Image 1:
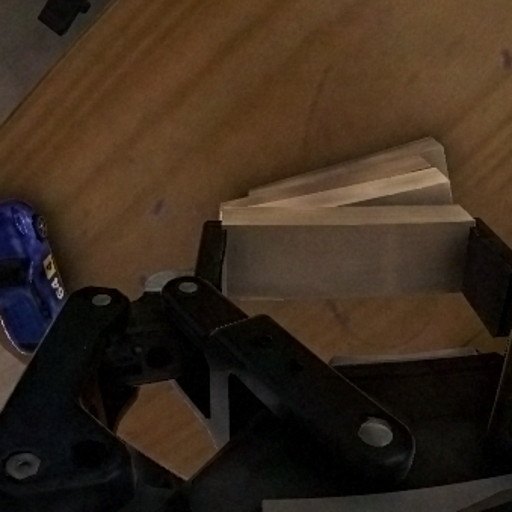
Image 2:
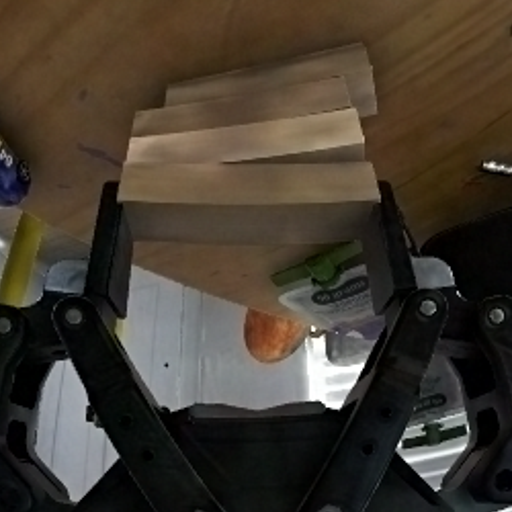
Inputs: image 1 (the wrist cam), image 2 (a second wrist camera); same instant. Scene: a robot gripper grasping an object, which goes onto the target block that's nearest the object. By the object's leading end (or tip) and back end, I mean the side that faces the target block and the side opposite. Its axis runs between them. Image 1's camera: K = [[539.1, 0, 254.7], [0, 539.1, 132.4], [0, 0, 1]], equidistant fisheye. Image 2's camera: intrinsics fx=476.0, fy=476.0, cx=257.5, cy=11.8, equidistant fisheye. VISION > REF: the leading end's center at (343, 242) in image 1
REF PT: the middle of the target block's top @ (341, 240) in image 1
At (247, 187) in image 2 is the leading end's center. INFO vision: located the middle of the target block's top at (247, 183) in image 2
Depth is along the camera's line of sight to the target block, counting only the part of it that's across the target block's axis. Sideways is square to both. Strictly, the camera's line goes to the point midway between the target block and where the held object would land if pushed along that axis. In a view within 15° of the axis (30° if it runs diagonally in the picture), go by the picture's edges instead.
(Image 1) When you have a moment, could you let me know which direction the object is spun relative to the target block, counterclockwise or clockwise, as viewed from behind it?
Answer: Clockwise
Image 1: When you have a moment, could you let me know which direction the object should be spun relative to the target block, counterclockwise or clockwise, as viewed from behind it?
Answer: Counterclockwise
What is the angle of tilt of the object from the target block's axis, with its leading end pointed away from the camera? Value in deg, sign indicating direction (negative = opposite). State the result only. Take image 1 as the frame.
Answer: 2
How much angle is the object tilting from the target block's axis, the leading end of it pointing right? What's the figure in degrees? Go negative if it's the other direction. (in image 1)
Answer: -1
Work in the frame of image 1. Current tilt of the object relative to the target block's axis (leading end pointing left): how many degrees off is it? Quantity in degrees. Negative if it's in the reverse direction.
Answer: 1
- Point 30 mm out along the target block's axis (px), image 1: (359, 288)
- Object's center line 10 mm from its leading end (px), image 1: (348, 256)
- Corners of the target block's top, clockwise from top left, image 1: (216, 228), (450, 179), (455, 248), (234, 295)
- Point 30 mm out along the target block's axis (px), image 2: (249, 267)
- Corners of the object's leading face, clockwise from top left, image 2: (123, 160), (371, 160), (356, 204), (135, 205)
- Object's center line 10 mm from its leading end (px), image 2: (248, 213)
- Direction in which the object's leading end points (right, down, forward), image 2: [-0.04, -0.55, 0.83]
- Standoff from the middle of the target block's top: 2 mm
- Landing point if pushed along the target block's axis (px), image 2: (247, 182)
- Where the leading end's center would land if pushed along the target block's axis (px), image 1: (342, 239)
